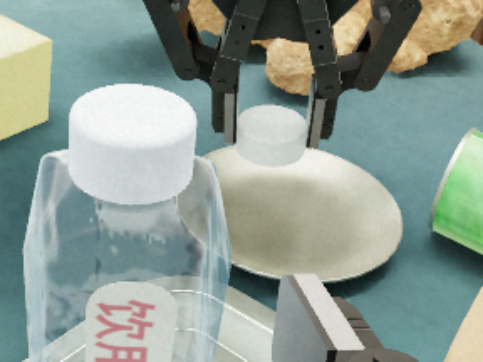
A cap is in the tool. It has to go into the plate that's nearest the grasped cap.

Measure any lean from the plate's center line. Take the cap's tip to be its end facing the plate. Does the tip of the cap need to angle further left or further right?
Further left

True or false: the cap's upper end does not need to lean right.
false

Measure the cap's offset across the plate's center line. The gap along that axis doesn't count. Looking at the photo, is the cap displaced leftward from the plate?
Yes

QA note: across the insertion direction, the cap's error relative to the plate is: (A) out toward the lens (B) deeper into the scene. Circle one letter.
B

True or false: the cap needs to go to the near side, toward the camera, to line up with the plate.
True

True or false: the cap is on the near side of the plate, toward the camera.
False

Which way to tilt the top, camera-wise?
Away from the camera.

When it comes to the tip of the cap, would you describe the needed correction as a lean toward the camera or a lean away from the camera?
Toward
